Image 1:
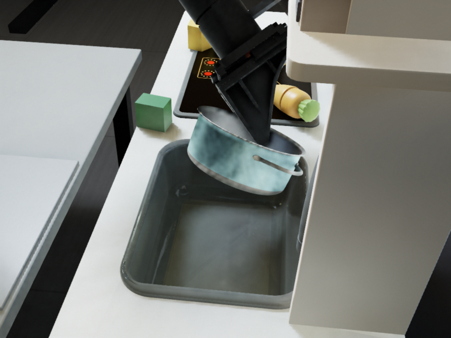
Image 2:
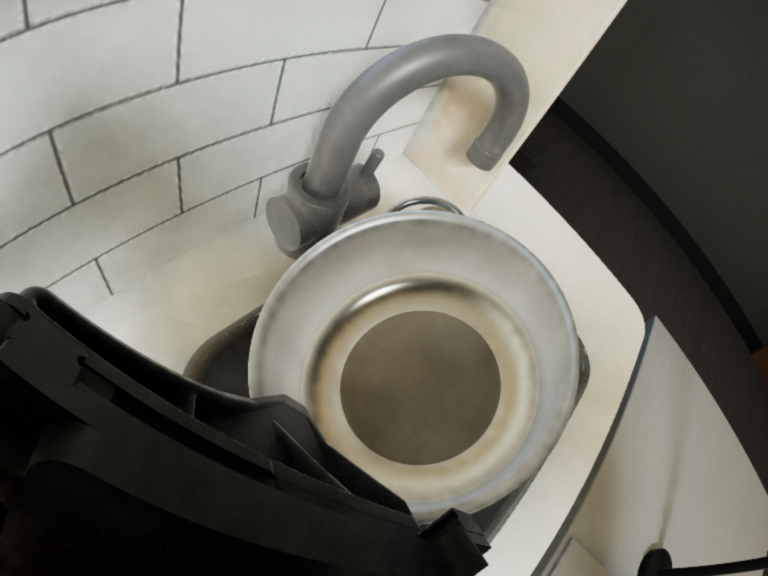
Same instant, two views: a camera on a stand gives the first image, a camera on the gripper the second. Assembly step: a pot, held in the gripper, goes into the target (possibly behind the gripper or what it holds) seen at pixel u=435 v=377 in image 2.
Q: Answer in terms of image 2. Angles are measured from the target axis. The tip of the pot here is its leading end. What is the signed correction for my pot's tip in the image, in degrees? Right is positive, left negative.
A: -29°

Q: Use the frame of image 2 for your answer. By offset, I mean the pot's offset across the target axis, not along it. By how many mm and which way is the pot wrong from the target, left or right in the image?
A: 21.5 mm left

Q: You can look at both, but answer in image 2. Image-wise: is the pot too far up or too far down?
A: Too far down

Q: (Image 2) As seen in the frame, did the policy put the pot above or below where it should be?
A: Below

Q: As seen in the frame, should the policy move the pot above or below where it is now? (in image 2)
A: Above
